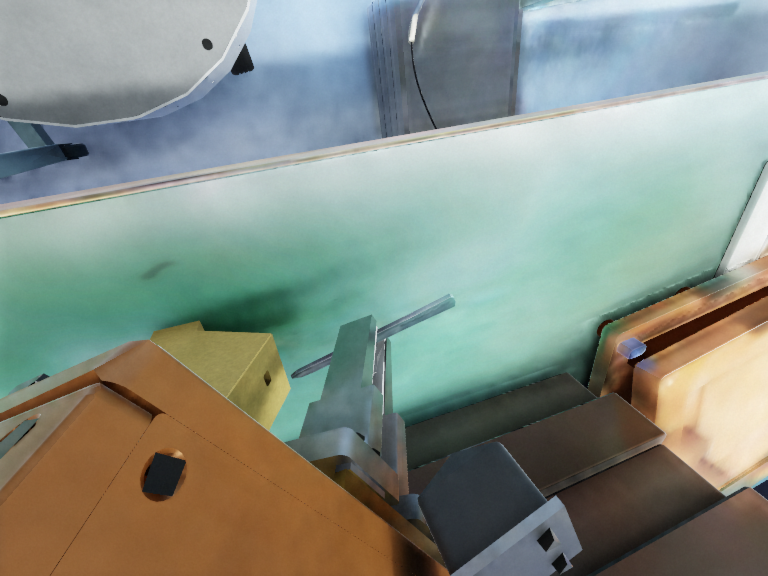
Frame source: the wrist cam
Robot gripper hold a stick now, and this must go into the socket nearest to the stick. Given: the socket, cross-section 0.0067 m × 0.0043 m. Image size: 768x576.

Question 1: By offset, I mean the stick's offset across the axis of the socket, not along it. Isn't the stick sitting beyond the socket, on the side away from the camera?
Yes

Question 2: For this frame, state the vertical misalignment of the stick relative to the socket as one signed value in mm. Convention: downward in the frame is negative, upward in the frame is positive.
+1 mm

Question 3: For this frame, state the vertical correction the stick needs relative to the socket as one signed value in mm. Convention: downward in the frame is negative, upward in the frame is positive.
-1 mm

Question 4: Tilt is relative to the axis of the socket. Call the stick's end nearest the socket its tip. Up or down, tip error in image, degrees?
Down 26°
